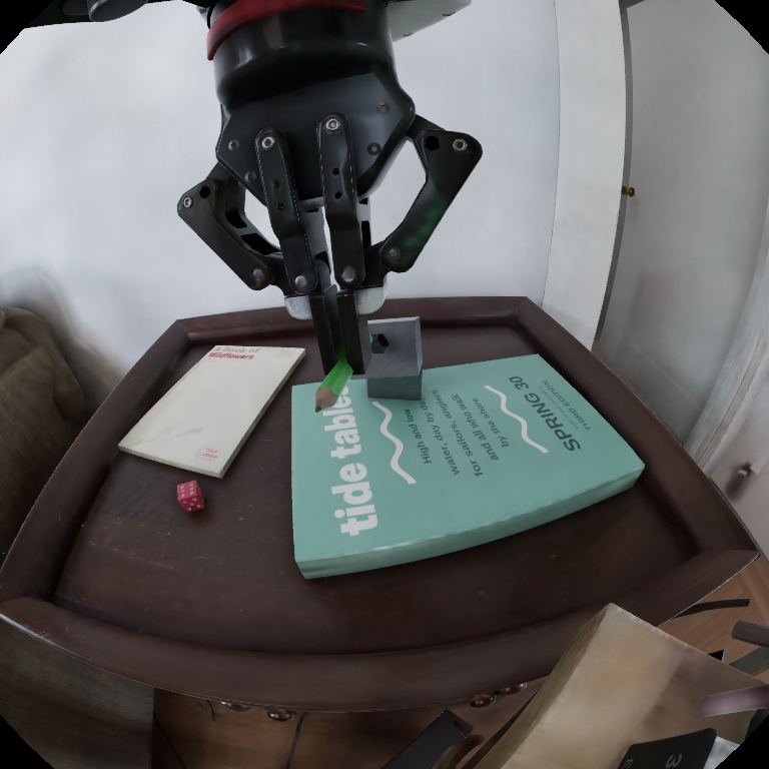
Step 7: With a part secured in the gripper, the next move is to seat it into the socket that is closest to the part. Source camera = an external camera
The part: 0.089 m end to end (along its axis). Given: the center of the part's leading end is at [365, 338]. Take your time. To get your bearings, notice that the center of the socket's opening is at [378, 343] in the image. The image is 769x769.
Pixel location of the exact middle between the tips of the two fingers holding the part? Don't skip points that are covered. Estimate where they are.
[349, 366]
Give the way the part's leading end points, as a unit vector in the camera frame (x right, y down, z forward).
[0.13, -0.39, 0.91]
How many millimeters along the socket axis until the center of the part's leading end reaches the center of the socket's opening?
Hard to tell from nearly end-on: about 0 to 19 mm. A side view would help.
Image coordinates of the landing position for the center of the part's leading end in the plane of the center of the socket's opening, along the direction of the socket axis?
[367, 337]
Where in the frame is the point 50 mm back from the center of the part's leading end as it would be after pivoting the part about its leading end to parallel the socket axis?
[340, 351]
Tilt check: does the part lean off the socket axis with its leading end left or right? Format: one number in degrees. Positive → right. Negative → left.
-1.2
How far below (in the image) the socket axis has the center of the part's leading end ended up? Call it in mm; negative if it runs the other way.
-3.4
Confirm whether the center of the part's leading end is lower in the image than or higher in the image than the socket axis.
higher
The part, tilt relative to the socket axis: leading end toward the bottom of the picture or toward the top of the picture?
up
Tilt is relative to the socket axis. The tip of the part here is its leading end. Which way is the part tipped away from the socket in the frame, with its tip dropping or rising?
rising
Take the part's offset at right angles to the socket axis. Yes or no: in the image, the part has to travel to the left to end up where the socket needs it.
No
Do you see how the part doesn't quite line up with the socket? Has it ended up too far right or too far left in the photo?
It's ended up too far left.
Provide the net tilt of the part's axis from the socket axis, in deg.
9.7°
